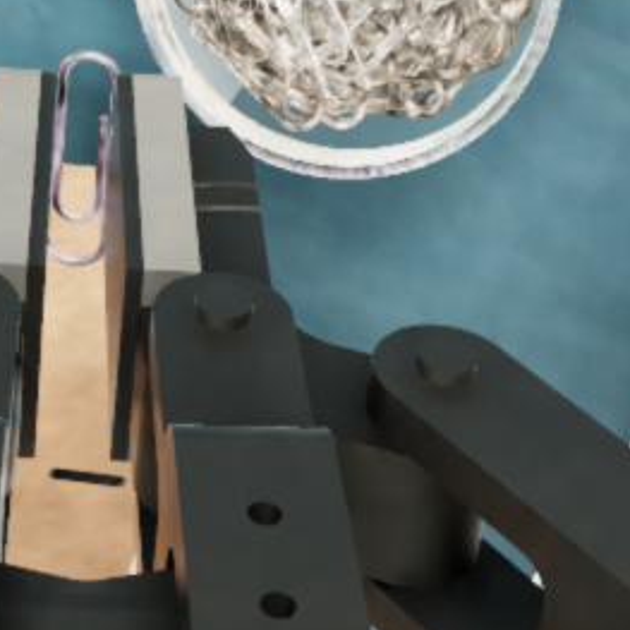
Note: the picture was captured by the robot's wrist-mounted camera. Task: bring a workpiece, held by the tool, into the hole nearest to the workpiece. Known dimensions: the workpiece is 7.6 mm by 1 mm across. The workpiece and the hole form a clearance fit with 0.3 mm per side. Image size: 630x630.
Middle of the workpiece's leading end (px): (72, 264)
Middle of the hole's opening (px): (87, 477)
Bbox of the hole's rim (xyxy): [52, 468, 121, 486]
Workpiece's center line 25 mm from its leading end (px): (84, 81)
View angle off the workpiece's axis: 49°
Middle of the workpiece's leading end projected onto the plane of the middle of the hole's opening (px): (84, 458)
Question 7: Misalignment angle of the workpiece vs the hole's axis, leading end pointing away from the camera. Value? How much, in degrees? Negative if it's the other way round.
5
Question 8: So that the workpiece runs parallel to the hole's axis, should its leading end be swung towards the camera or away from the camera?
Towards
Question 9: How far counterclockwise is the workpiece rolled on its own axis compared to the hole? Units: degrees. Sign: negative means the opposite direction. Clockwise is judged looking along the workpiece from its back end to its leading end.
5
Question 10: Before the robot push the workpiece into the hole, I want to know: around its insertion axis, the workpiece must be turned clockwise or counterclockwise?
Clockwise
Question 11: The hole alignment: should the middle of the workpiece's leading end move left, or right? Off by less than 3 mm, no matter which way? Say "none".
none
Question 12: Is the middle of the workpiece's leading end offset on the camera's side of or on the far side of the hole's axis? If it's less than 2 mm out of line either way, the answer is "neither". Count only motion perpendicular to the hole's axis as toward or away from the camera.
Far side
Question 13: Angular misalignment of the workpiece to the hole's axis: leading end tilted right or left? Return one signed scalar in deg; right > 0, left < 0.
-6
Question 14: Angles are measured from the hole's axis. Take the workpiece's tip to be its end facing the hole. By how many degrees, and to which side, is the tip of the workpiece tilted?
6° to the left
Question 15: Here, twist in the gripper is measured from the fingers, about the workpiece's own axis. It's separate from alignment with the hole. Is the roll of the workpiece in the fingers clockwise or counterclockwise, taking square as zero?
Clockwise
